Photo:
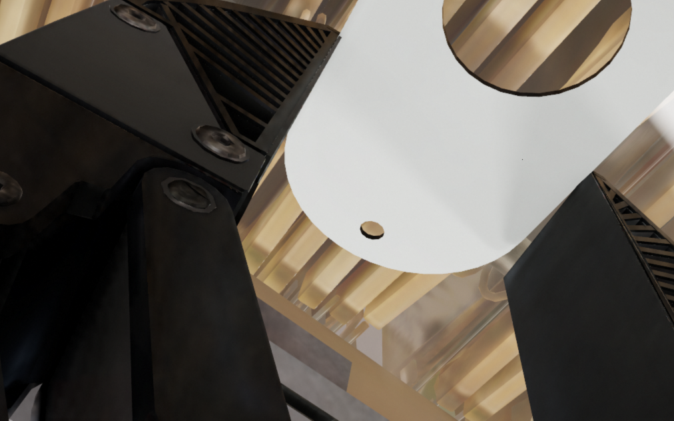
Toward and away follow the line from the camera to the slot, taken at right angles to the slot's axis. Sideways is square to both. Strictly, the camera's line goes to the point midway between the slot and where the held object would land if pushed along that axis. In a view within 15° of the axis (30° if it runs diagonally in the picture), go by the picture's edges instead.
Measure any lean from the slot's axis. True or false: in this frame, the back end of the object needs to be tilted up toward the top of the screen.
False

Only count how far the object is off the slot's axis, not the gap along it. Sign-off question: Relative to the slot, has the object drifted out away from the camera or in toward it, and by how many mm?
Out away from the camera, 28 mm

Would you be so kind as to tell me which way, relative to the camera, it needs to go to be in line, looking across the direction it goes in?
Toward the camera

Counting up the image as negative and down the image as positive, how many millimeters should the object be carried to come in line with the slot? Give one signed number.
+4 mm

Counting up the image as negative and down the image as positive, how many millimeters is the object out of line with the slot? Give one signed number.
-4 mm

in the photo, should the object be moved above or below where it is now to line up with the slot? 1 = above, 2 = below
2

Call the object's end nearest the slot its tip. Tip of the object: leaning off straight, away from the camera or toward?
Away

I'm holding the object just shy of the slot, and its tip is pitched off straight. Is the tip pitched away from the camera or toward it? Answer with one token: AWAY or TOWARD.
AWAY
